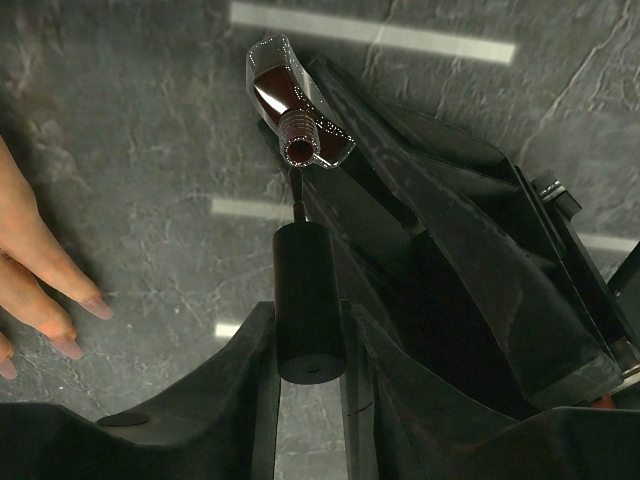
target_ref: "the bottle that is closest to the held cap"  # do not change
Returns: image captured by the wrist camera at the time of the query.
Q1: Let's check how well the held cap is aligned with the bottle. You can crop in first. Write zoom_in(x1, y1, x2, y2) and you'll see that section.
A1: zoom_in(190, 120, 340, 270)
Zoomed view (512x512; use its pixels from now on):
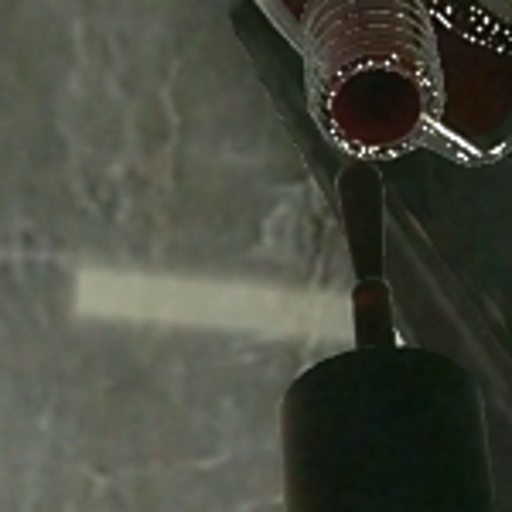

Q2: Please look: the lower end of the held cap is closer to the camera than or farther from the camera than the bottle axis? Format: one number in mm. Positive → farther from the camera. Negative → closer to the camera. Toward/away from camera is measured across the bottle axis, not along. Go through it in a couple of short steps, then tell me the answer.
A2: Leading end at [358, 173], bottle at [377, 107]
Gap along the axis ≈ 9.3 mm
Pushed straight in, it lands at [355, 111]
Its miss has a component of 2.0 px farther from the camera
Scale that way ≈ 9.99 px/mm
Offset = 2.0 / 9.99 = 0.2 mm
=> 0.2

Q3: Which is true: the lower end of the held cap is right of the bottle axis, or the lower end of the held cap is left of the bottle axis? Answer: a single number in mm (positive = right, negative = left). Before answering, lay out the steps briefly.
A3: Leading end at [358, 173], bottle at [377, 107]
Gap along the axis ≈ 9.3 mm
Pushed straight in, it lands at [355, 111]
Its miss has a component of 21.8 px left
Scale that way ≈ 11.71 px/mm
Offset = 21.8 / 11.71 = 1.9 mm
=> -1.9

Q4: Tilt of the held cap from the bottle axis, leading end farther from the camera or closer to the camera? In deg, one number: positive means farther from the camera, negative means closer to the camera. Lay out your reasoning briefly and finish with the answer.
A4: Leading end at [358, 173]
30 mm back along its center line: [383, 464]
If it were straight, that would be at [372, 414]
The difference has a component of 55.5 px farther from the camera
At about 10.4 px/mm, that's 55.5 / 10.4 = 5.3 mm
Its tail end leans asin(5.3 / 30) = 10° that way, so its leading end points closer to the camera
=> -10
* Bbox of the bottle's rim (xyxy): [334, 70, 419, 143]
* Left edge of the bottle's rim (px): [333, 110]
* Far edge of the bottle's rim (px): [379, 144]
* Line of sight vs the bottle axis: 32 degrees
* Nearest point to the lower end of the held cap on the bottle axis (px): [381, 169]
